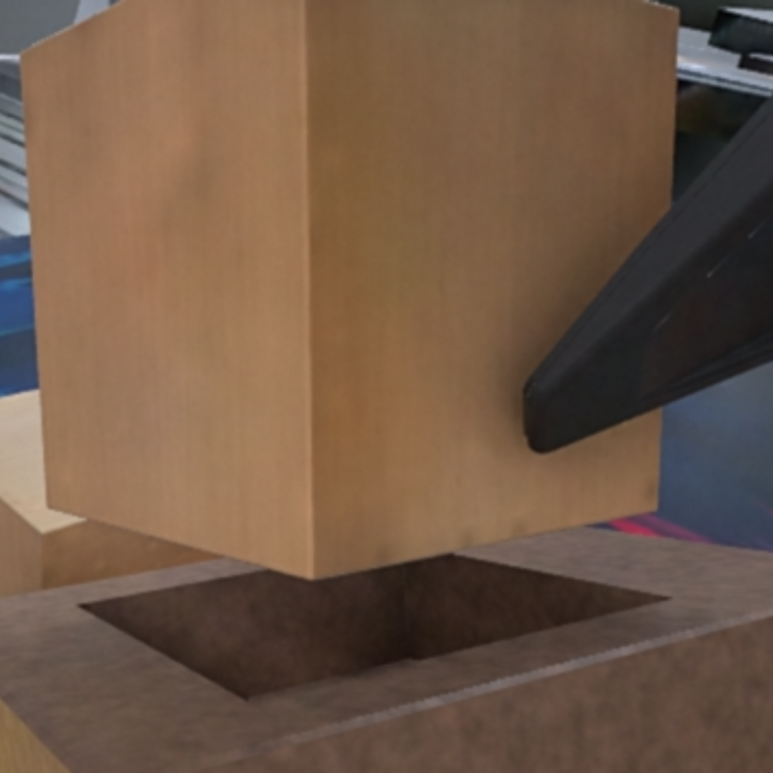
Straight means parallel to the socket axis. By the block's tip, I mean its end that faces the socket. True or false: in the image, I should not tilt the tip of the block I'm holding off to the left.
True

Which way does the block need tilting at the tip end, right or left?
Right

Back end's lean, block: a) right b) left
a
